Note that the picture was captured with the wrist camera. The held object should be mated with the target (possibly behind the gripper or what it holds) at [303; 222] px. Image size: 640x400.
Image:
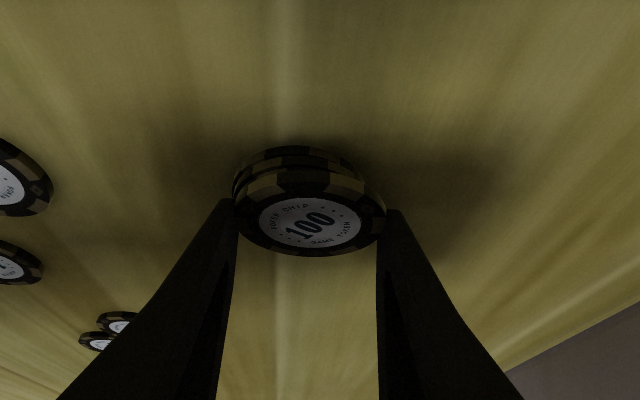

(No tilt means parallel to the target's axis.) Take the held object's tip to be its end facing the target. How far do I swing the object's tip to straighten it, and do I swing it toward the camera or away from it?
5°, away from the camera
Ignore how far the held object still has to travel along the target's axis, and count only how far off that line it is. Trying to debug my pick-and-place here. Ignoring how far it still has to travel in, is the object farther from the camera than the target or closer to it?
Closer
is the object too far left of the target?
no
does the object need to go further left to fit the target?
yes
